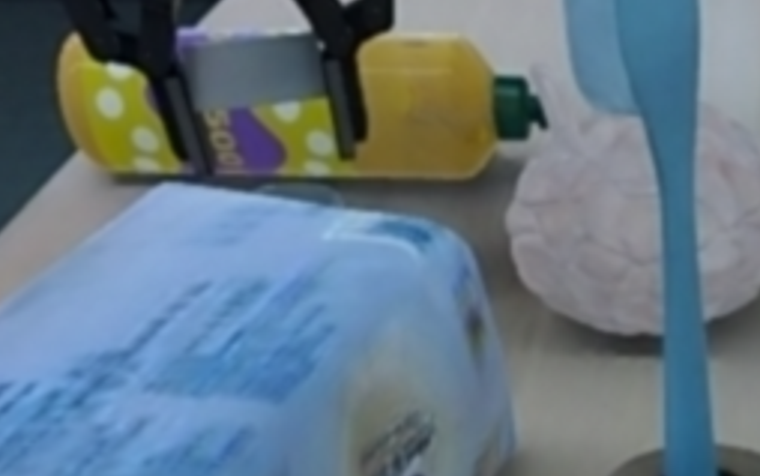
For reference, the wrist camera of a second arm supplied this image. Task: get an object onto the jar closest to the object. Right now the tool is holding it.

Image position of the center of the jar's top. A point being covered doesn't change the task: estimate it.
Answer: [288, 201]
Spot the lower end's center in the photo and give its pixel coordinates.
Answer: [263, 104]
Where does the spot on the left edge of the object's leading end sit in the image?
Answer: [195, 111]
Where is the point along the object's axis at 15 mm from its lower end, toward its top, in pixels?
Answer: [253, 61]
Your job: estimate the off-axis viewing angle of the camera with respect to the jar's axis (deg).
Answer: 71.3
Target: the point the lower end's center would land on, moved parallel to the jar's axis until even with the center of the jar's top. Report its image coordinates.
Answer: [283, 197]
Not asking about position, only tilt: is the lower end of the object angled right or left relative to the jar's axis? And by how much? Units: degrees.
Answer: 1.3° right
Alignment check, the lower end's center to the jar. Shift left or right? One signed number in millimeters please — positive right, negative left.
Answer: 1.6
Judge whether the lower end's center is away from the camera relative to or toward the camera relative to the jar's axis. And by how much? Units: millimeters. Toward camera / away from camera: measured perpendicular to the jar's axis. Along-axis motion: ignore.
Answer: Can't tell exactly from this view: probably between 5.0 mm toward and 10.0 mm away. A closer look or another angle would help.
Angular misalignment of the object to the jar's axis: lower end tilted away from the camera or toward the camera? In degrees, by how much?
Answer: 14.4° toward
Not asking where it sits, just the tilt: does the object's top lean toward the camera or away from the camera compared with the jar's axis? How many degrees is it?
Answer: 14.4° away
